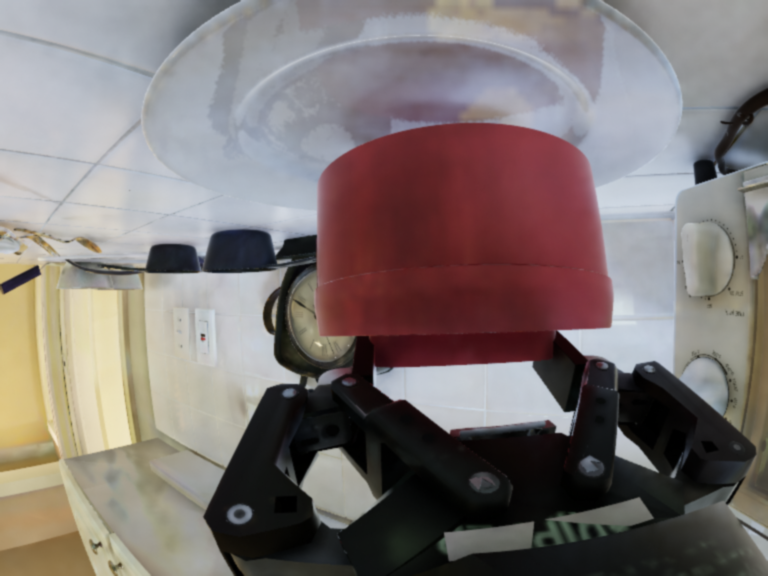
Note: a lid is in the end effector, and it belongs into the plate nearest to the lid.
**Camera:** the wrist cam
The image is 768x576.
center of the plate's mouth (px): (413, 161)
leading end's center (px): (455, 190)
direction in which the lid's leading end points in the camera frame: [-0.02, -0.99, 0.11]
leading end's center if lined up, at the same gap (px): (414, 185)
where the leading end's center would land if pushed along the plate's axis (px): (453, 168)
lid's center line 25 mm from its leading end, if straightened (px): (457, 247)
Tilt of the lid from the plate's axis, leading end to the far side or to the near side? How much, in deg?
5° to the far side
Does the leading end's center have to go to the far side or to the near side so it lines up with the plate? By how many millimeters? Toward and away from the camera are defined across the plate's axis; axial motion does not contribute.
10.9 mm to the near side
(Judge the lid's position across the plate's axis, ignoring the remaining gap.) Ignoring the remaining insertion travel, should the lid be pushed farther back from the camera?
No.
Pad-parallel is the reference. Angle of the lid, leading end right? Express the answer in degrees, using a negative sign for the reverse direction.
0
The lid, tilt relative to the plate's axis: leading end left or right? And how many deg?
1° left
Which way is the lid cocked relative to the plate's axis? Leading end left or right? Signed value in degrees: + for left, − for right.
1
